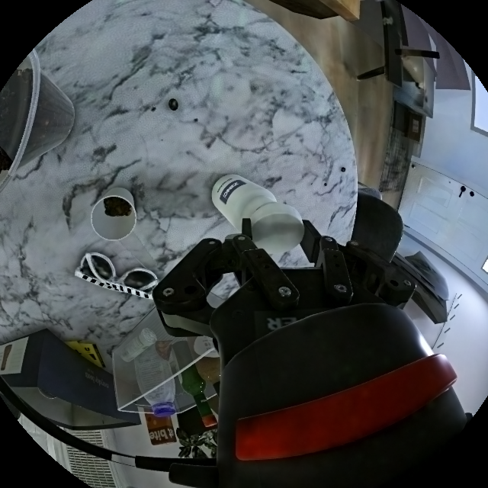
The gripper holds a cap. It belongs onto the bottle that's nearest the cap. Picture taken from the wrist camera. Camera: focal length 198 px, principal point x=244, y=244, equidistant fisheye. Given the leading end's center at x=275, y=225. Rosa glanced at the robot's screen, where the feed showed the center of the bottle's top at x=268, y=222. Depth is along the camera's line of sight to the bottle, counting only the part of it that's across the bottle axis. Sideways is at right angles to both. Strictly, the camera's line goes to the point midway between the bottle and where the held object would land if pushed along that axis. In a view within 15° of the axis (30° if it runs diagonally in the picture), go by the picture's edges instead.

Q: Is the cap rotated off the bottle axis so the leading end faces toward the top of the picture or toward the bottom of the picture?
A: Up
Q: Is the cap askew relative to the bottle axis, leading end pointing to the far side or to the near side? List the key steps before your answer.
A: Leading end at x=275, y=225
10 mm back along its center line: x=276, y=232
If it were straight, that would be at x=281, y=230
The difference has a component of 1.4 px to the near side
At about 0.83 px/mm, that's 1.4 / 0.83 = 1.7 mm
Its back end leans asin(1.7 / 10) = 10° that way, so its leading end points to the far side
Final answer: Far side
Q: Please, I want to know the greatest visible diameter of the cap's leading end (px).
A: 54 px
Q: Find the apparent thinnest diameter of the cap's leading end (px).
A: 40 px
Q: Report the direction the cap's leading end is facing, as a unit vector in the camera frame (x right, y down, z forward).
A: [0.00, -0.72, 0.69]
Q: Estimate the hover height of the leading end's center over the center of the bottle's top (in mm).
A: 13.5 mm
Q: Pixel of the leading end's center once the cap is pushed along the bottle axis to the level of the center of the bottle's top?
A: x=267, y=218
